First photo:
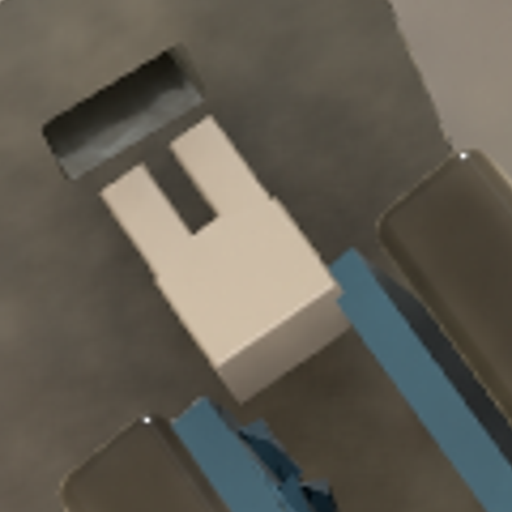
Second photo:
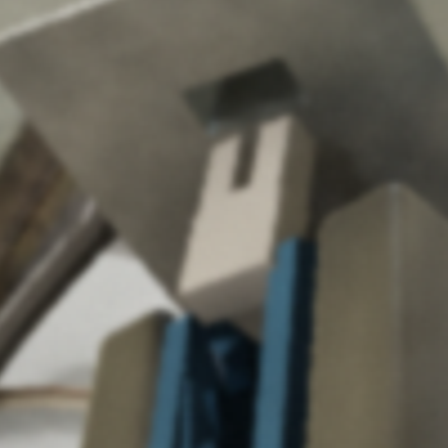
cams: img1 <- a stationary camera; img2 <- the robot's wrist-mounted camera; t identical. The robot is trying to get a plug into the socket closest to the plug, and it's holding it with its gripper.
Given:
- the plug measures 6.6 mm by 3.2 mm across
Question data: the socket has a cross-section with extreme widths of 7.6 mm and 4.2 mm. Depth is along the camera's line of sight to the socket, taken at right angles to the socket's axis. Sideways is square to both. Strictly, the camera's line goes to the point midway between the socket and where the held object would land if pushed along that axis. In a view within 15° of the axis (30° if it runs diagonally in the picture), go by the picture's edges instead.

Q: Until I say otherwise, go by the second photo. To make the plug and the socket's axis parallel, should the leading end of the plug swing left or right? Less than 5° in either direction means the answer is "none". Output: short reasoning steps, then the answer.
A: Leading end at [264, 145]
10 mm back along its center line: [243, 256]
If it were straight, that would be at [246, 257]
The difference has a component of 2.9 px left
At about 16.96 px/mm, that's 2.9 / 16.96 = 0.2 mm
Its rear end leans asin(0.2 / 10) = 1° that way, so its leading end points right
Final answer: none

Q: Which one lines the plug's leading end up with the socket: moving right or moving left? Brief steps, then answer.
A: Leading end at [264, 145], socket at [245, 97]
Gap along the axis ≈ 2.1 mm
Pushed straight in, it lands at [267, 123]
Its miss has a component of 26.9 px right
Scale that way ≈ 15.49 px/mm
Offset = 26.9 / 15.49 = 1.7 mm
Final answer: Left

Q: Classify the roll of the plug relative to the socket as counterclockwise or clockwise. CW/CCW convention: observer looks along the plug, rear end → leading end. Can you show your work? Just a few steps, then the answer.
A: Across its leading end, its midline runs from [225, 161] to [304, 128]
Matched to the socket, that would run from [222, 158] to [307, 131]
So it's rolled about 6° counterclockwise
Final answer: Counterclockwise

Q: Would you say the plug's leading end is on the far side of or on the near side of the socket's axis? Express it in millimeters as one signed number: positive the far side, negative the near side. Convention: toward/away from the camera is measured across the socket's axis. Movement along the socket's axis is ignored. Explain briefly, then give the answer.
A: The second photo: leading end at [264, 145], socket at [245, 97]
The first photo: leading end at [166, 171], socket at [124, 112]
Let g be the gap along the axis, d the offset away from the second photo's camera, and s the offset to the right in the second photo
s ≈ 1.7 mm
In the second photo it looks 2.8 mm out along the axis: 0.66 g + 0.75 d - 0.01 s = 2.8
In the first photo it looks 0.0 mm across the axis (right is positive): -0.68 d + 0.73 s = 0.0
Solving: g = 2.2 mm, d = 1.8 mm
Final answer: +1.8

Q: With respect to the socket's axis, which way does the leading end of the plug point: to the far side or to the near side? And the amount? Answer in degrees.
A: 0°
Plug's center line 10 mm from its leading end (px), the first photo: [259, 303]
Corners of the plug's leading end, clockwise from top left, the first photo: [96, 190], [209, 111], [236, 152], [124, 230]
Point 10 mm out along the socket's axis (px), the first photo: [220, 244]
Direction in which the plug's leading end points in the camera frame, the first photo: [-0.38, -0.64, 0.67]
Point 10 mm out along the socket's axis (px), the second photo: [225, 206]
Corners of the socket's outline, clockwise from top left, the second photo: [178, 92], [281, 56], [312, 102], [210, 136]
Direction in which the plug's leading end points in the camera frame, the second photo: [0.09, -0.53, 0.85]
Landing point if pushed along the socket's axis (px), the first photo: [146, 143]

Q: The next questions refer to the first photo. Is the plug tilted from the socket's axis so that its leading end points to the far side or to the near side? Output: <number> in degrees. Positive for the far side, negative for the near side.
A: +1
